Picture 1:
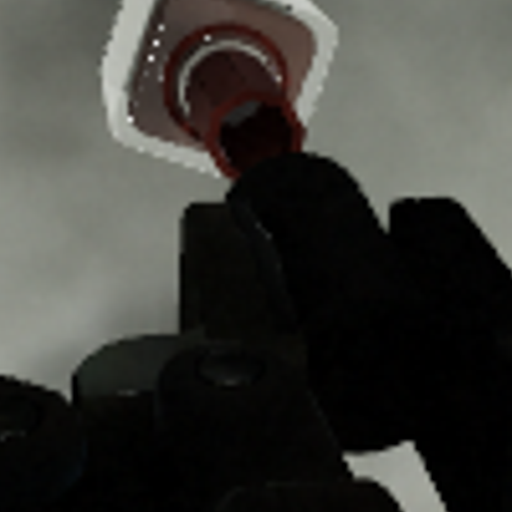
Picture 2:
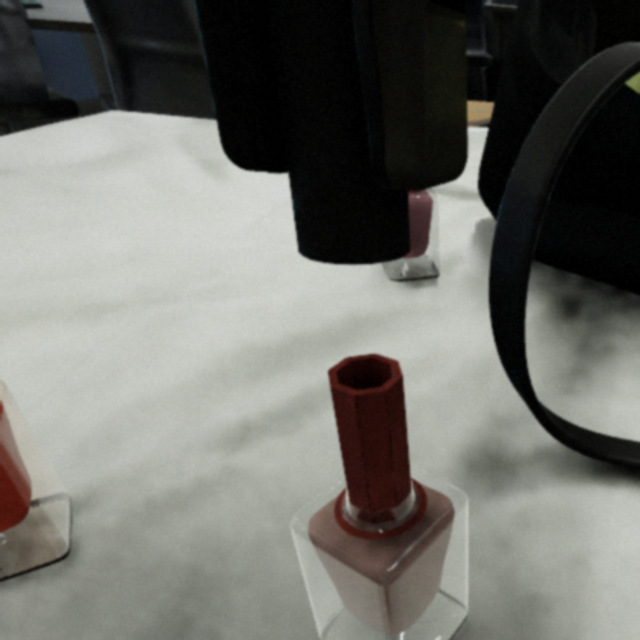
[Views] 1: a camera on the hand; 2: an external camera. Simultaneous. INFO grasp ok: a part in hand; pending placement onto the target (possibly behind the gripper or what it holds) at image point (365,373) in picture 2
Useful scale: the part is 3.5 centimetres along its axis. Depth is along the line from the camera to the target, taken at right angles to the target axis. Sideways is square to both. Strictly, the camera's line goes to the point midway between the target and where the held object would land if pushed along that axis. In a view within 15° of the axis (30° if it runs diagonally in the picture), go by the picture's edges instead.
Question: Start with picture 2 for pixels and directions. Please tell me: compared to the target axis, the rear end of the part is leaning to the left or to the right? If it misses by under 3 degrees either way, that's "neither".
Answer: neither

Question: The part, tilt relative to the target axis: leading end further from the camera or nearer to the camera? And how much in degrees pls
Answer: Nearer, 8 degrees

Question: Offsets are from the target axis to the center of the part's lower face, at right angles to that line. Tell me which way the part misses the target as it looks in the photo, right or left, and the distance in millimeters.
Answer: Right, 0.8 millimeters

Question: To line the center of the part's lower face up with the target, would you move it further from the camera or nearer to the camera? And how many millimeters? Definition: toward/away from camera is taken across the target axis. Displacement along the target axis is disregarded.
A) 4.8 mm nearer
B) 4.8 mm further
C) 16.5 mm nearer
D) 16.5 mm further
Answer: A

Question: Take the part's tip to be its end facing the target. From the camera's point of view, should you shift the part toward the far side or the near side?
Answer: The near side

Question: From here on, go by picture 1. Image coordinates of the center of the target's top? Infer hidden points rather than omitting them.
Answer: (255, 138)

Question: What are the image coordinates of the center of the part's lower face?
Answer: (292, 219)

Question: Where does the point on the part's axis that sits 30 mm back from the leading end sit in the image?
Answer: (353, 354)

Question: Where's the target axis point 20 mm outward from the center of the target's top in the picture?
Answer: (279, 181)

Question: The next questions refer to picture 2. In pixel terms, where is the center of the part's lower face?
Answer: (355, 251)

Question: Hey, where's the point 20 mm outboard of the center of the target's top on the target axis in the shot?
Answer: (351, 262)

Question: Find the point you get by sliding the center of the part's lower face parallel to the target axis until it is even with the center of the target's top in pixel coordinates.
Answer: (368, 357)

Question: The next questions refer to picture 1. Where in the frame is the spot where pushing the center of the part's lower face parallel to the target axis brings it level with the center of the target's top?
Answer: (267, 173)
